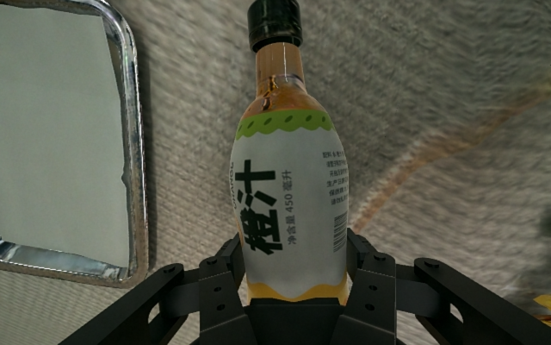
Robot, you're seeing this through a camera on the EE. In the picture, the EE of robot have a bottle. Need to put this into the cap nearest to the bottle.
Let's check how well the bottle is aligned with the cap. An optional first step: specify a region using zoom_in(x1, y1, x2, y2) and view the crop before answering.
zoom_in(140, 10, 350, 220)
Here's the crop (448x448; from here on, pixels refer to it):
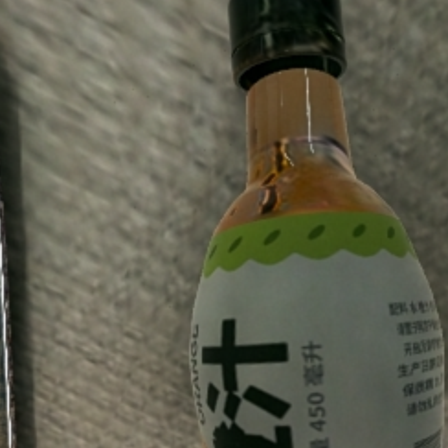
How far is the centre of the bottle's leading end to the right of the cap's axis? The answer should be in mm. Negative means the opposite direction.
+0.4
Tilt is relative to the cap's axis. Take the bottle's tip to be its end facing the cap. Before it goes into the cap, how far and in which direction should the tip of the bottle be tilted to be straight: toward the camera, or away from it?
12° toward the camera
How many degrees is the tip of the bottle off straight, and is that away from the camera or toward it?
12°, away from the camera
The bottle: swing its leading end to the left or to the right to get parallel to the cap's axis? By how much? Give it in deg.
0°
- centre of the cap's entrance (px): (290, 77)
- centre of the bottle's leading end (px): (293, 97)
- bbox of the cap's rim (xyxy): [239, 54, 341, 95]
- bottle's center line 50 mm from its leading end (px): (308, 280)
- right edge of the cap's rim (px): (342, 70)
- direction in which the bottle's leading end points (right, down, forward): [-0.09, -0.99, -0.06]
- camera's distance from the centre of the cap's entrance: 13.6 cm
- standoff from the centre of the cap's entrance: 5.6 mm
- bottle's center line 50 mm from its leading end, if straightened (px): (309, 279)
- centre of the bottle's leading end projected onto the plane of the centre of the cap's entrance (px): (291, 74)
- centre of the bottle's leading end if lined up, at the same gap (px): (292, 99)
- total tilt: 12°
